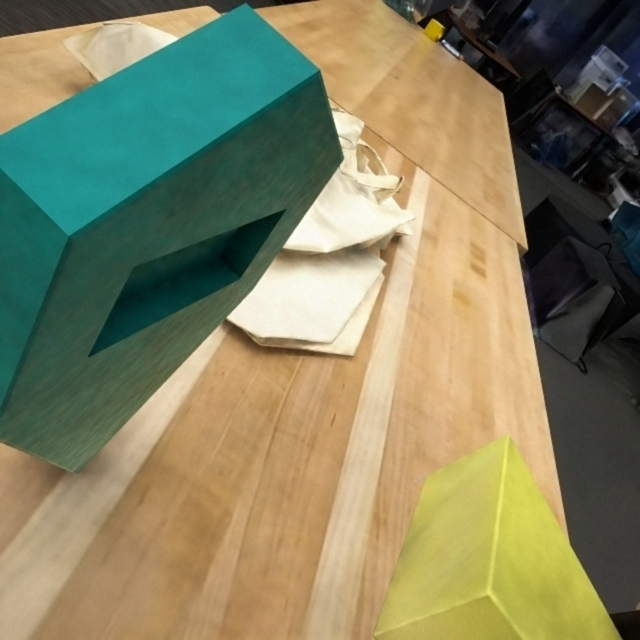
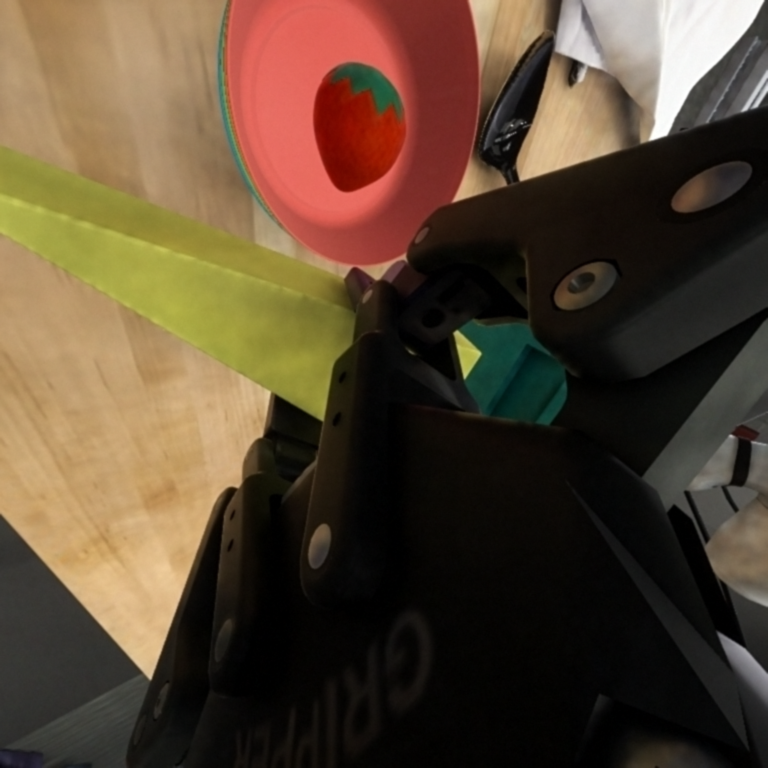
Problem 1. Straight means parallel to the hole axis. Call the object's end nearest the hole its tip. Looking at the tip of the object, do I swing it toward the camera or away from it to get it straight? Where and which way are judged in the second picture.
Away

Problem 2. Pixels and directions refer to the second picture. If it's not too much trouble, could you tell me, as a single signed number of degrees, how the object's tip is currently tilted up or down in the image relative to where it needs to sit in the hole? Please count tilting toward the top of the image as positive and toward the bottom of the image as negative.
-4°

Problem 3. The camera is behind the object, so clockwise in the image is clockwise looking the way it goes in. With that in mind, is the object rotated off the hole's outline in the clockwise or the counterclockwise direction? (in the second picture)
It's rotated off in the clockwise direction.

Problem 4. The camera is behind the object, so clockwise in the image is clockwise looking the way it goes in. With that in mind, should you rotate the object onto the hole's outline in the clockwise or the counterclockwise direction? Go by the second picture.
Rotate it in the counterclockwise direction.

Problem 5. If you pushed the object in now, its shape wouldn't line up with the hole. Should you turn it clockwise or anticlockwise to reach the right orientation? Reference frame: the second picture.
Turn it anticlockwise.
